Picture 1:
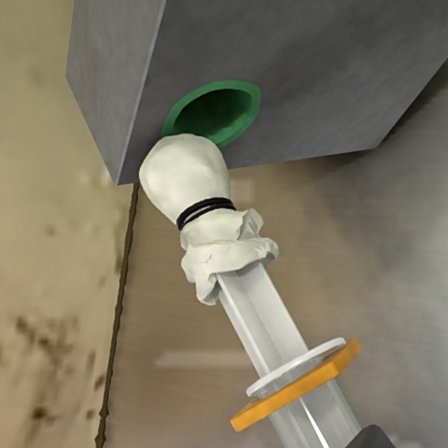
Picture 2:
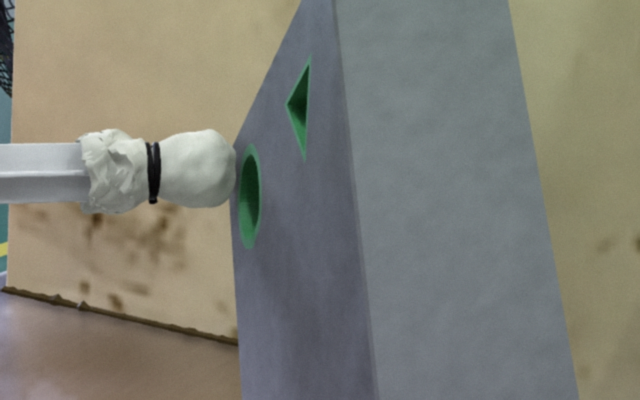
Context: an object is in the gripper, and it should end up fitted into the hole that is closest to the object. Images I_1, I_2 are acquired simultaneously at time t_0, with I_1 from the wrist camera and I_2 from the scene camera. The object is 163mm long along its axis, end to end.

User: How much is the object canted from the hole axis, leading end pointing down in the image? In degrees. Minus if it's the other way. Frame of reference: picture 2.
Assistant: -3
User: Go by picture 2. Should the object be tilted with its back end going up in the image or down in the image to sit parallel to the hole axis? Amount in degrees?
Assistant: up, 3°
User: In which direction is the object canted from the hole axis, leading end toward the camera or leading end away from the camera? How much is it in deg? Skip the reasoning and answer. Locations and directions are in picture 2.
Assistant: 0°
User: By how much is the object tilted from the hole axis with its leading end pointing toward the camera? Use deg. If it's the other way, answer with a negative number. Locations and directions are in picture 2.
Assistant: 0
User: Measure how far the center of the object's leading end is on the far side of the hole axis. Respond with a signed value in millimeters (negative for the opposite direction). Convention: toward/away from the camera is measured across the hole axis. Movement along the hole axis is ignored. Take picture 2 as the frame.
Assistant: 10
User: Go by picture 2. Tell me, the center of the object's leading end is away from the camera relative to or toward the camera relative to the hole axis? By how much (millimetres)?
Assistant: away, 10 mm
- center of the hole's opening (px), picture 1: (213, 119)
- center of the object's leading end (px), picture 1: (170, 146)
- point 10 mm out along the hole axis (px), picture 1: (231, 153)
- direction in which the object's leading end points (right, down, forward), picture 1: [-0.47, -0.86, 0.19]
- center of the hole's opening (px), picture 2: (249, 197)
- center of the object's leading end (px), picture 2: (234, 169)
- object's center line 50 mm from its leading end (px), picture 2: (21, 174)
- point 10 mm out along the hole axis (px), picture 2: (207, 196)
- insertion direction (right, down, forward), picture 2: [0.96, 0.02, 0.28]
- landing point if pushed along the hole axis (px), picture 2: (241, 170)
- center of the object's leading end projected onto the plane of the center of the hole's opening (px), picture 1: (168, 141)
